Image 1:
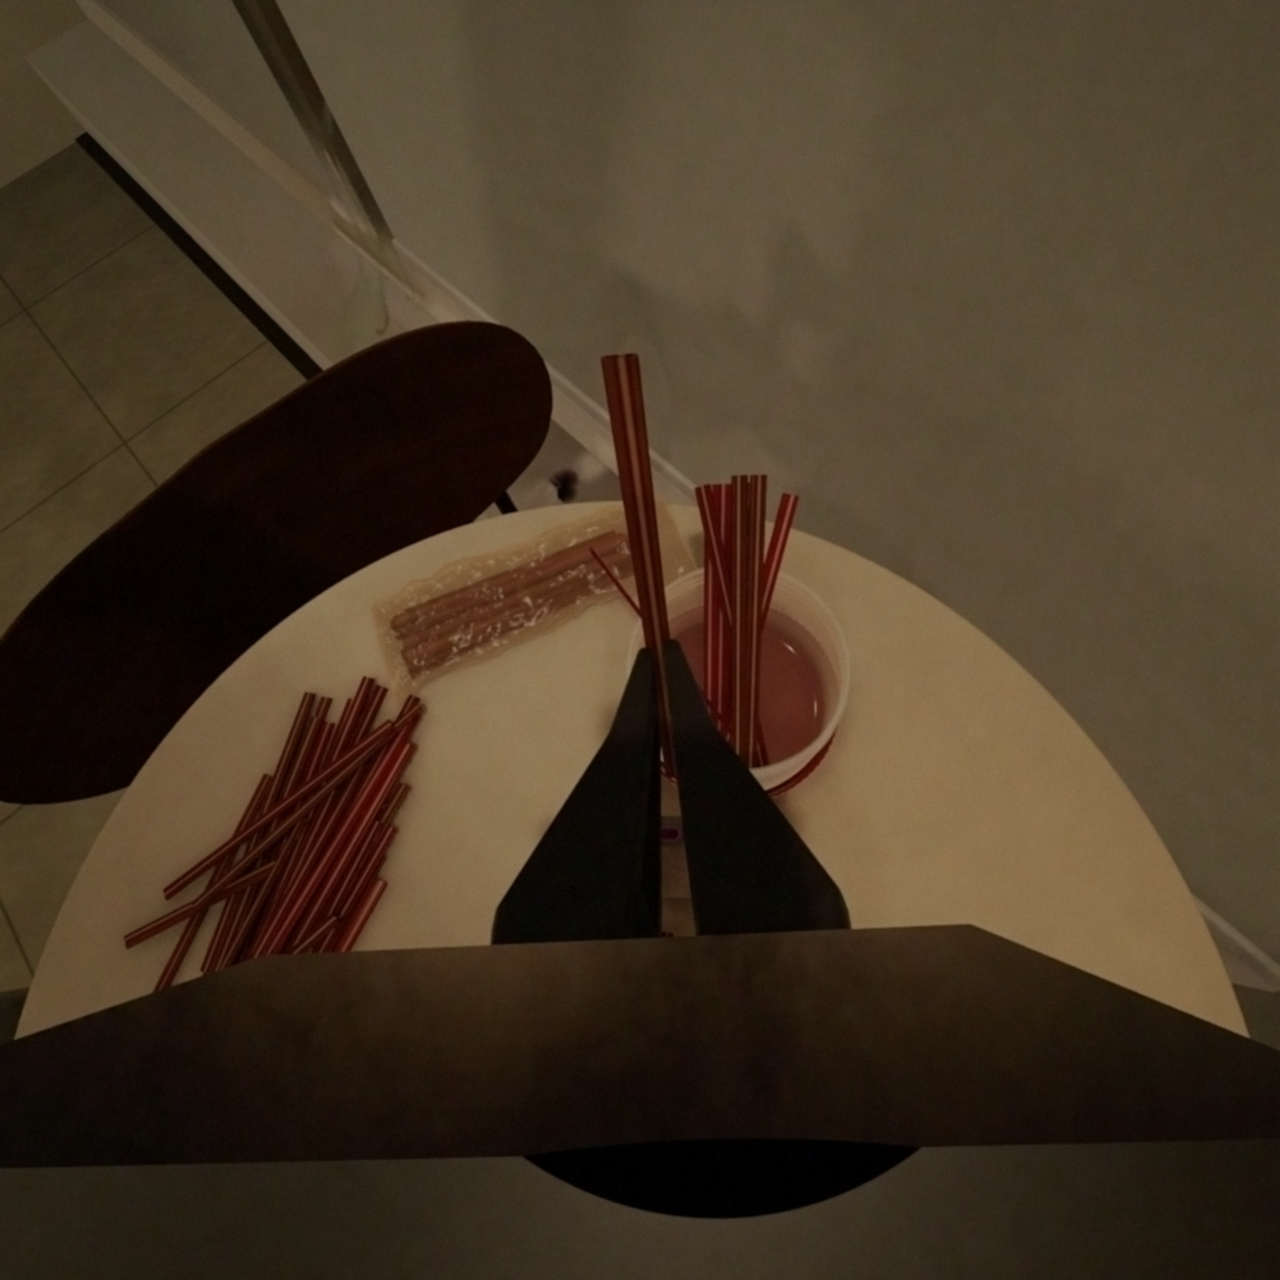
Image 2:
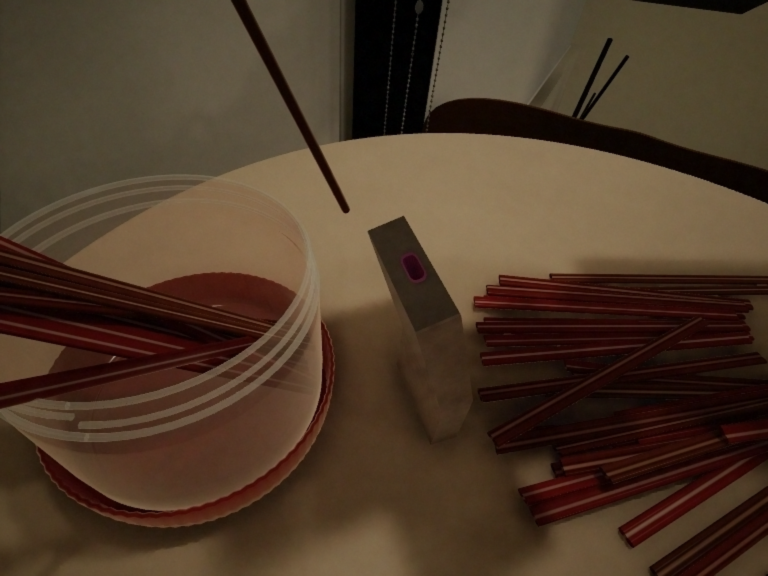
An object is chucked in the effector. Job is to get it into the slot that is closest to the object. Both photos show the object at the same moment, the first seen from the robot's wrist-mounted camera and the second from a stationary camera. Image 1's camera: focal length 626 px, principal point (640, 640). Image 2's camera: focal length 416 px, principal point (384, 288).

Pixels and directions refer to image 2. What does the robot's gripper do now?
Tilt the object's back end 4 deg to the right, pivoting on its leading end. Shift the object 10.1 mm to the right and 3.9 mm toward the viewer. Then guide it straight in.
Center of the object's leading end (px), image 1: (675, 775)
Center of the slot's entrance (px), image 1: (666, 834)
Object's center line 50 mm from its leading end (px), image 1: (661, 669)
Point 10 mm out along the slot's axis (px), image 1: (662, 821)
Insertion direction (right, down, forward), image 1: [0.13, 0.63, 0.77]
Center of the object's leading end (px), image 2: (343, 204)
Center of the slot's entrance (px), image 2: (413, 267)
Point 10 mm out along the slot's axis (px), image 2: (405, 239)
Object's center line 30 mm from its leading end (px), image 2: (269, 59)
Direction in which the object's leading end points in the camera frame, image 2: [0.29, 0.55, 0.78]
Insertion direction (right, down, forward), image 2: [0.22, 0.57, 0.79]
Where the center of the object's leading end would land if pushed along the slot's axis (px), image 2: (369, 269)
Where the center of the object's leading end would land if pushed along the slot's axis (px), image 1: (681, 805)
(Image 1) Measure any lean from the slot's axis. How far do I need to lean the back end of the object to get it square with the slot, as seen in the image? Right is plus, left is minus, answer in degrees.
-2°
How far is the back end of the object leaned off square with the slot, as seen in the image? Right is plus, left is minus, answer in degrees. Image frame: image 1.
2°
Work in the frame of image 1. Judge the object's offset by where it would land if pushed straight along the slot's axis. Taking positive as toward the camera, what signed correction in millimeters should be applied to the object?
+8.4 mm
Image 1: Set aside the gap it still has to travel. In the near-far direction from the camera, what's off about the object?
It's too far from the camera.
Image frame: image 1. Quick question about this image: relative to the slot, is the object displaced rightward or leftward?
It's displaced rightward.
